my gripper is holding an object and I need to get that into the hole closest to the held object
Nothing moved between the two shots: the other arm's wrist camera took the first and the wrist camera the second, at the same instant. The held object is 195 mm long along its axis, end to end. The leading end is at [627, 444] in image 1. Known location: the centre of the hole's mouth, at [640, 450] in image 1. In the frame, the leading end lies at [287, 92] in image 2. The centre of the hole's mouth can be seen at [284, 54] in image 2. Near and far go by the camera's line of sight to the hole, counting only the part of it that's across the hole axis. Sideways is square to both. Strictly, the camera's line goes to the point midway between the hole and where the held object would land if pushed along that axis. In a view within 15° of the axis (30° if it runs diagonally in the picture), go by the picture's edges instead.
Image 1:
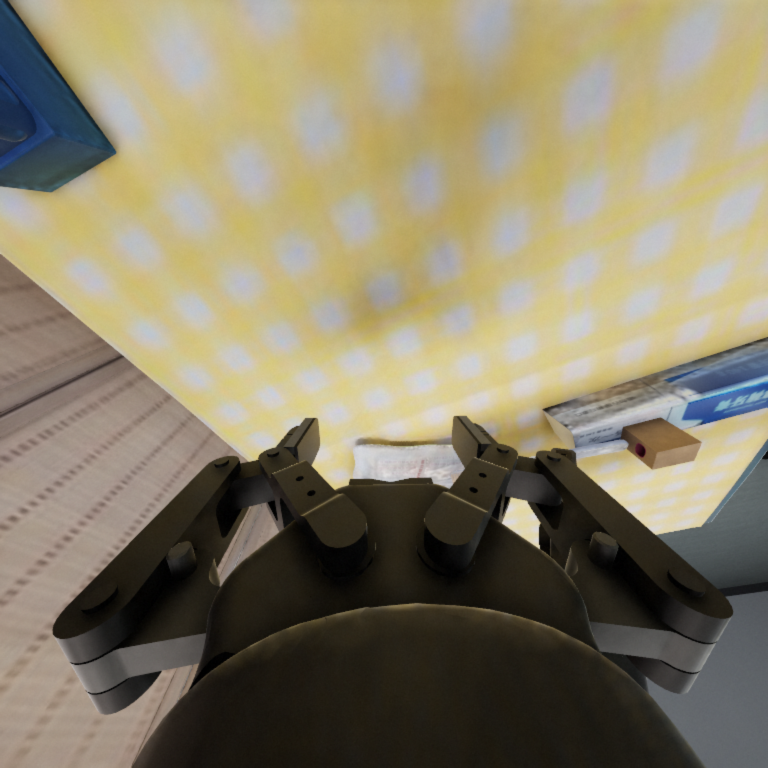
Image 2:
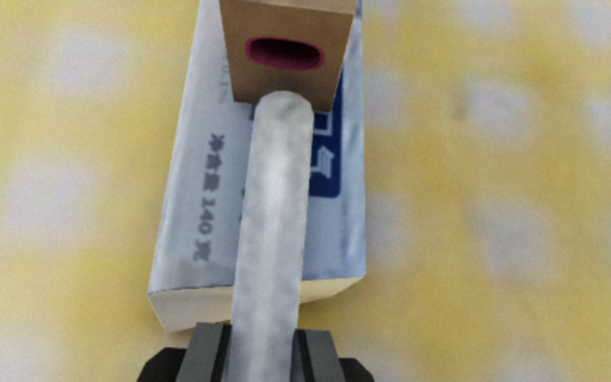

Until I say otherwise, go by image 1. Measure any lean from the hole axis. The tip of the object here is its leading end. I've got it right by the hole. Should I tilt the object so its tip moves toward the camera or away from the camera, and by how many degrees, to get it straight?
Tip away from the camera, 2°

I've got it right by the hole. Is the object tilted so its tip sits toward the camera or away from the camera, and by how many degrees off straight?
Tip toward the camera, 2°

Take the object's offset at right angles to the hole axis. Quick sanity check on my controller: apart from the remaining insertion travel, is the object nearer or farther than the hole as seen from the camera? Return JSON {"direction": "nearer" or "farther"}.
{"direction": "farther"}

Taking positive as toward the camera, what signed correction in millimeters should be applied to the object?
+7.2 mm

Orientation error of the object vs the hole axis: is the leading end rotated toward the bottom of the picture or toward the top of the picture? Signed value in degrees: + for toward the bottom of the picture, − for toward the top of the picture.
4

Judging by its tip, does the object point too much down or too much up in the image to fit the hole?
down
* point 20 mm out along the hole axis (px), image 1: [619, 455]
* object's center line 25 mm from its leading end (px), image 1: [600, 448]
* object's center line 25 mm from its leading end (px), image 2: [274, 189]
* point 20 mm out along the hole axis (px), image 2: [275, 133]
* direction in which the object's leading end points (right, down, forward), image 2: [0.10, -0.96, 0.28]
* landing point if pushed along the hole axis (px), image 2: [288, 83]
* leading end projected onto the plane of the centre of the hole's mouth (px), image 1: [630, 443]

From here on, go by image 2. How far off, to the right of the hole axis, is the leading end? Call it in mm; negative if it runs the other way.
1.7

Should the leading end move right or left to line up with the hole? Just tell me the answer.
left
